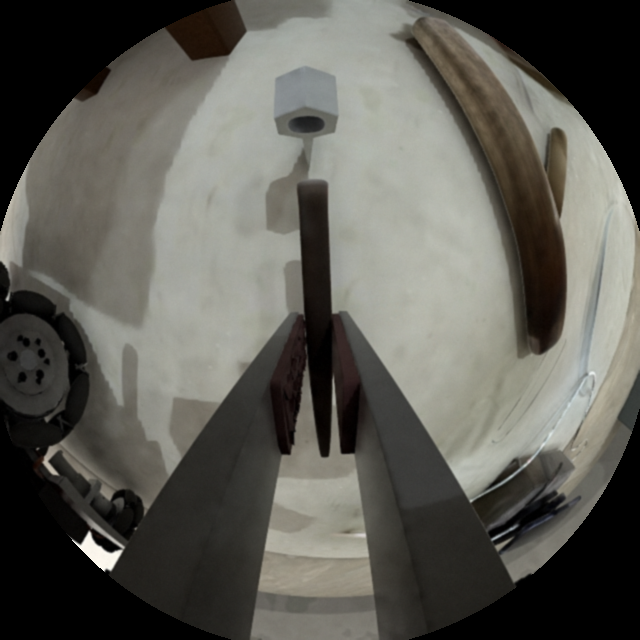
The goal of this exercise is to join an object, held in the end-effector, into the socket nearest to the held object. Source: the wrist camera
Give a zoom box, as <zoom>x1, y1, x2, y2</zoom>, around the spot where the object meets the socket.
<zoom>210, 110, 440, 340</zoom>
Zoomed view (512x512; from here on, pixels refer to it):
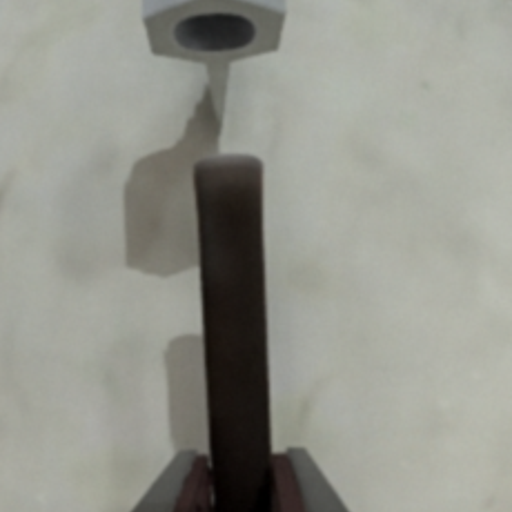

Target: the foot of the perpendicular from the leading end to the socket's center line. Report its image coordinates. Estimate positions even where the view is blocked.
[217, 160]

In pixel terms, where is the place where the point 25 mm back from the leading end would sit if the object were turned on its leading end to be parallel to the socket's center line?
[232, 308]

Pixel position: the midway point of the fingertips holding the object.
[243, 504]

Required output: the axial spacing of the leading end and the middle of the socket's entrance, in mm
25.2

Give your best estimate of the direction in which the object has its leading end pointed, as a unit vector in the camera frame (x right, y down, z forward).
[-0.04, -0.95, -0.31]

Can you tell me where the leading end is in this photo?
[227, 159]

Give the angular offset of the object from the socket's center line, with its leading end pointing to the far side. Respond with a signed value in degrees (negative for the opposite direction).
-1

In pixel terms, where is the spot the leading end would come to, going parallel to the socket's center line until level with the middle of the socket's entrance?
[224, 32]

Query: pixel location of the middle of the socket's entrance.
[214, 33]

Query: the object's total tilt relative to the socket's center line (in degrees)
1
